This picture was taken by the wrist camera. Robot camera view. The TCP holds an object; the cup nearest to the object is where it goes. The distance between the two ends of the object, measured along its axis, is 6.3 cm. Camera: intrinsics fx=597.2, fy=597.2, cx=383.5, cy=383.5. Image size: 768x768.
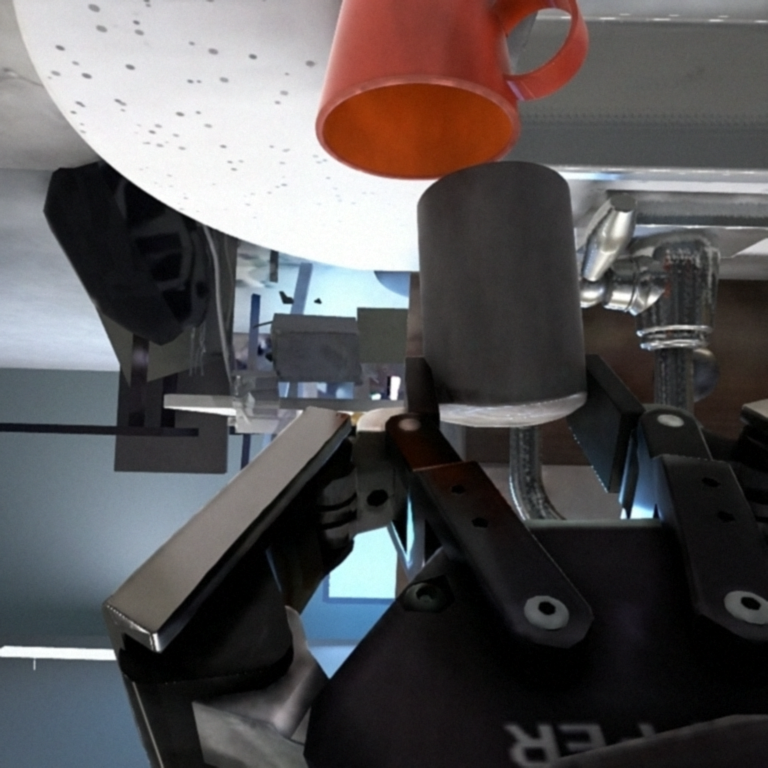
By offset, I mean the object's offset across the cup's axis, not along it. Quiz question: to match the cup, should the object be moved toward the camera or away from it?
Toward it
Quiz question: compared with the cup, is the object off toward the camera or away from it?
Away from it
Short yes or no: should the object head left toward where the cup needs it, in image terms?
Yes
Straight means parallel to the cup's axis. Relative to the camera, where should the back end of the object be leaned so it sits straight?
Away from the camera
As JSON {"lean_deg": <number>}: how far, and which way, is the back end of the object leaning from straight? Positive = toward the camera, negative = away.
{"lean_deg": 7}
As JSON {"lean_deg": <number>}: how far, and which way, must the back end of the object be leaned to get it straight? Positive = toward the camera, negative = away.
{"lean_deg": -7}
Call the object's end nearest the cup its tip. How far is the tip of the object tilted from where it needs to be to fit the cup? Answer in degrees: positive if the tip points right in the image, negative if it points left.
-4°
